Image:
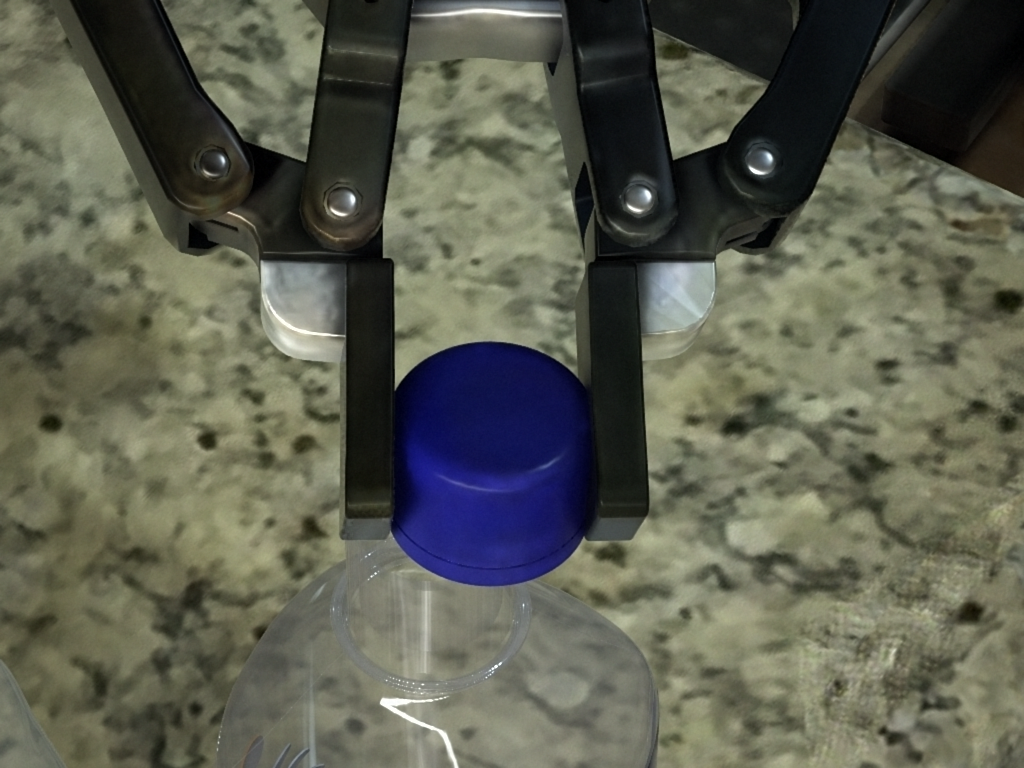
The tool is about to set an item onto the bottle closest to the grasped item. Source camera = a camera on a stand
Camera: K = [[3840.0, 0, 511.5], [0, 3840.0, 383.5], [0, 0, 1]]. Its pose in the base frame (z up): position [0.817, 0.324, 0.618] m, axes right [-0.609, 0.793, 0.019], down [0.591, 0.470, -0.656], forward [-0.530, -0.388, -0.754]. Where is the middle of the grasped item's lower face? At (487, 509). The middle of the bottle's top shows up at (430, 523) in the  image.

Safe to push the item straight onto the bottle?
No. Swing the item's upper end 2.1° closer to the camera, pivoting on its bottom. Shift the item 8 mm left. Then slide it straight on.
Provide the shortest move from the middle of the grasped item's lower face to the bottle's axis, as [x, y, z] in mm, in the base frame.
[5.1, -6.7, 0.0]
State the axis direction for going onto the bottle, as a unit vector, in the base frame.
[0.00, 0.00, -1.00]
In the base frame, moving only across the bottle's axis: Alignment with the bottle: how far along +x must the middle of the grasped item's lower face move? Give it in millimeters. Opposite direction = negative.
5
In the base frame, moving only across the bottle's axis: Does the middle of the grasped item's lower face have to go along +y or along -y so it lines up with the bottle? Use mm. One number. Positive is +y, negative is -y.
-7
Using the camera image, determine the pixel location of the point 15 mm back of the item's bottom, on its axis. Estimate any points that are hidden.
(491, 441)
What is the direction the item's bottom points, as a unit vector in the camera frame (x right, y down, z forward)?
[-0.04, 0.68, 0.73]
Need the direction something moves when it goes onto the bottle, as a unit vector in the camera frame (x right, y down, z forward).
[-0.02, 0.66, 0.75]
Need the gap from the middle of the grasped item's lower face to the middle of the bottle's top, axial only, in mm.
3
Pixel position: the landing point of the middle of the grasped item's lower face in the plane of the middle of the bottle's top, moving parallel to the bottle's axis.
(487, 524)
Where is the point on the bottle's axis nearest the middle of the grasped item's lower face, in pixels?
(430, 508)
